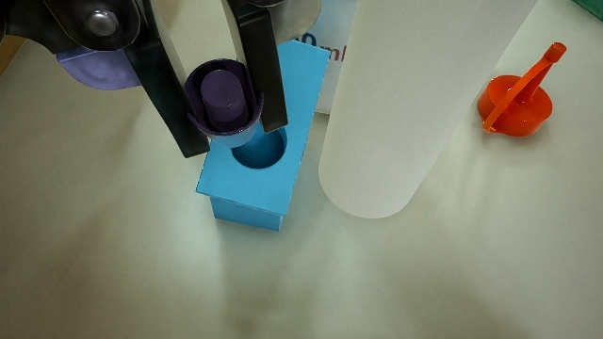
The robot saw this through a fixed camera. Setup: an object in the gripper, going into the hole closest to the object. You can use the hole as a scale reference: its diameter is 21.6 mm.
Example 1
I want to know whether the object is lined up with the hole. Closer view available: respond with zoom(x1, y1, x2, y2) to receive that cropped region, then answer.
zoom(160, 30, 360, 230)
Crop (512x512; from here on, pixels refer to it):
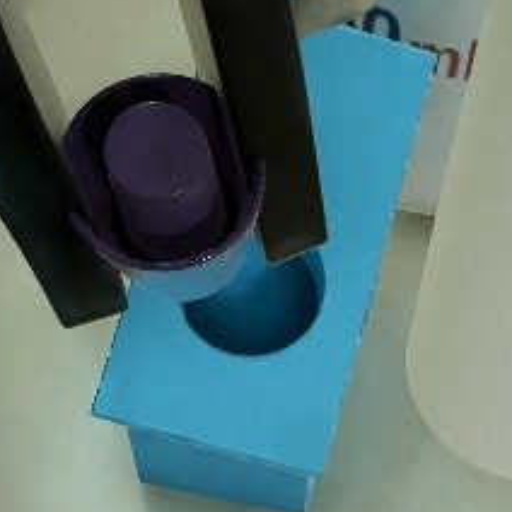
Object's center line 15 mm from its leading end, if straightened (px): x=170, y=200
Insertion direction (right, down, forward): [-0.11, 0.11, 0.99]

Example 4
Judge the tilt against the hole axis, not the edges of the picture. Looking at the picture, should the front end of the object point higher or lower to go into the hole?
higher

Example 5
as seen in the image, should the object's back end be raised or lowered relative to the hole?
it should be lowered.
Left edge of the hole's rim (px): x=173, y=280
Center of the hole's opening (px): x=250, y=281
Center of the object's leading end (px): x=181, y=235
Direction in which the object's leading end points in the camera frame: [-0.10, 0.14, 0.98]
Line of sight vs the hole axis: 11°
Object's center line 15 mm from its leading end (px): x=169, y=196

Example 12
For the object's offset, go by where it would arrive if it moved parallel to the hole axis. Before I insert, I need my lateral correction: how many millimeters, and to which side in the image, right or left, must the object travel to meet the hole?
7.6 mm, right

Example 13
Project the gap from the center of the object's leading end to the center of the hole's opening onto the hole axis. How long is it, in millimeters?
Unclear when looking along the axis: about 24 to 39 mm. A look from the side would settle it.
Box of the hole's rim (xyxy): [174, 208, 325, 356]
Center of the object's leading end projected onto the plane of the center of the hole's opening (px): x=196, y=281
